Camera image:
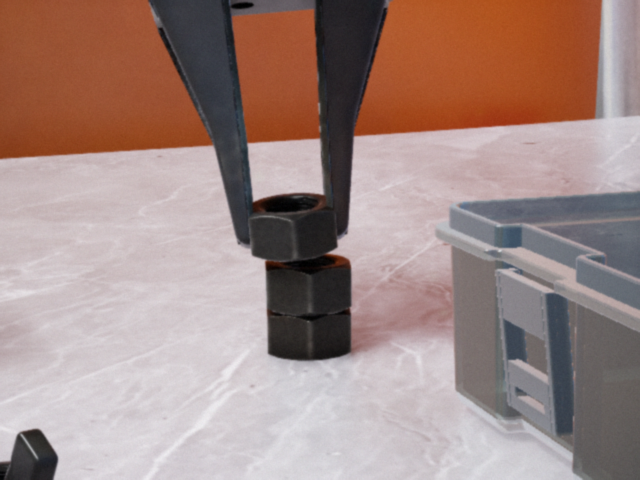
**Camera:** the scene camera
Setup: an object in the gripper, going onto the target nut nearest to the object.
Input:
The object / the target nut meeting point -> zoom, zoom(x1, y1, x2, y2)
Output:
zoom(210, 130, 390, 310)
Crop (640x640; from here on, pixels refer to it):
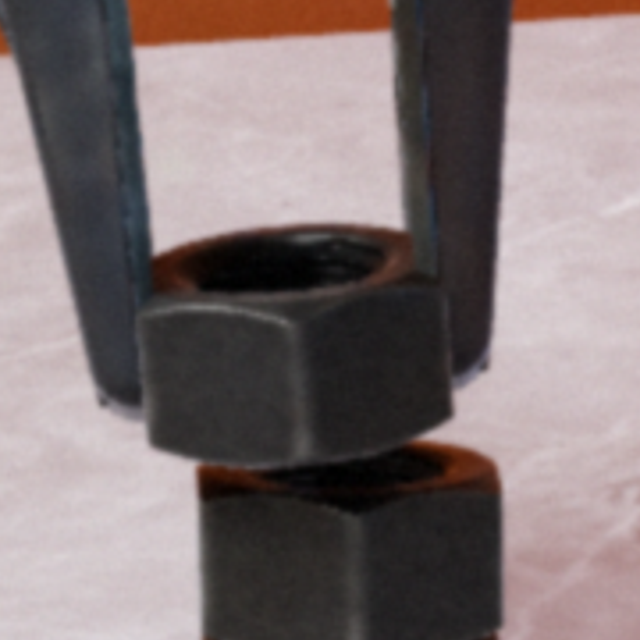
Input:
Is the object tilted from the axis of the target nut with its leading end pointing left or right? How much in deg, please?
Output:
Right, 4 degrees
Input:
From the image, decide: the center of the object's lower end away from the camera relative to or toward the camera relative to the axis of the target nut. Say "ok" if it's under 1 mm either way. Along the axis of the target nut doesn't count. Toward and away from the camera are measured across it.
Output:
Toward
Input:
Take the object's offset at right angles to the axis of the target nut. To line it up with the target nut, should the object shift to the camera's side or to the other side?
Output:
the other side
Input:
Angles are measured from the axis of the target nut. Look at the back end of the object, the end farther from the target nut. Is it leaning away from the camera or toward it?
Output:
Toward it
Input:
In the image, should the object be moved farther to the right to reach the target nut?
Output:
Yes
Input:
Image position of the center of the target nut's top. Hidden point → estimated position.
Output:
(347, 465)
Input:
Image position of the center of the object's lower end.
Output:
(298, 423)
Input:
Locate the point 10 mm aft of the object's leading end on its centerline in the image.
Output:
(287, 298)
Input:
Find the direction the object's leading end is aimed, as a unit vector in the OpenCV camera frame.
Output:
[0.08, 0.96, 0.28]
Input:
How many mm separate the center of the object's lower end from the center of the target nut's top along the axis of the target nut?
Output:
4.1 mm
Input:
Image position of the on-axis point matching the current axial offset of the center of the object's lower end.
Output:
(346, 412)
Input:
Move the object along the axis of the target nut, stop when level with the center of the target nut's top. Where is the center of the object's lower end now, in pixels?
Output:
(299, 475)
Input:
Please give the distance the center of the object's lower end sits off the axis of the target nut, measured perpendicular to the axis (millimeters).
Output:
5.4 mm
